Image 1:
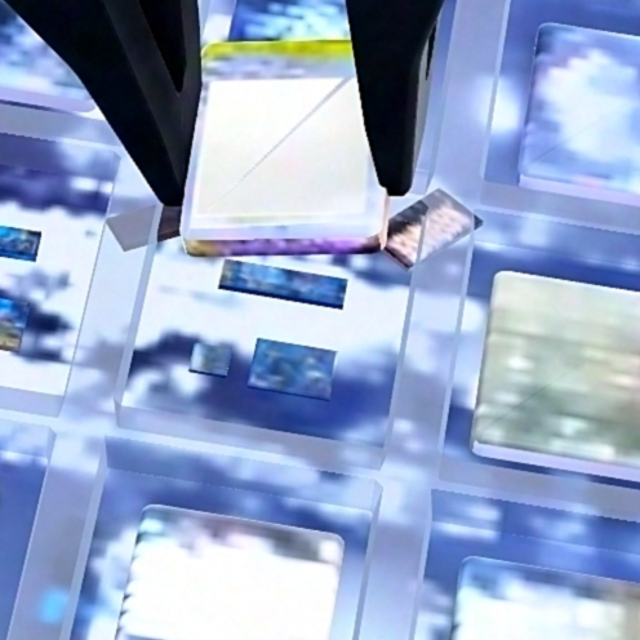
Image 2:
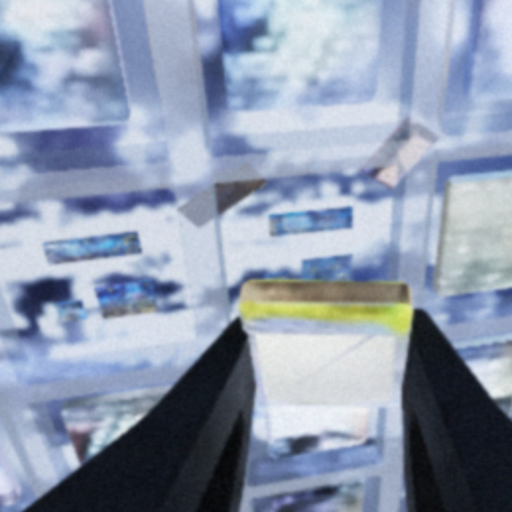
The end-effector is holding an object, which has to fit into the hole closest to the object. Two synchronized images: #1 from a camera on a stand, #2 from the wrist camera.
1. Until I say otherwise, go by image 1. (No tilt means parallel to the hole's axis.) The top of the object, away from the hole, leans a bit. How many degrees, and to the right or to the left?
13° to the left

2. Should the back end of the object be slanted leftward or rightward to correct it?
It should be slanted rightward.

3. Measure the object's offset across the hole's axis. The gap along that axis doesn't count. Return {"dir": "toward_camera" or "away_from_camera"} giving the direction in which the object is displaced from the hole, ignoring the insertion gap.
{"dir": "away_from_camera"}

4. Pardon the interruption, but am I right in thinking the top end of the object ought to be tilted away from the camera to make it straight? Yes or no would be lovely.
Yes

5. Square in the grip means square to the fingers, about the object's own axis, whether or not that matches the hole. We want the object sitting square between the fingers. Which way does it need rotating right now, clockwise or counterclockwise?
It needs rotating clockwise, by 3°.

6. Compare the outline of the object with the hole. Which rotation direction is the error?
Counterclockwise
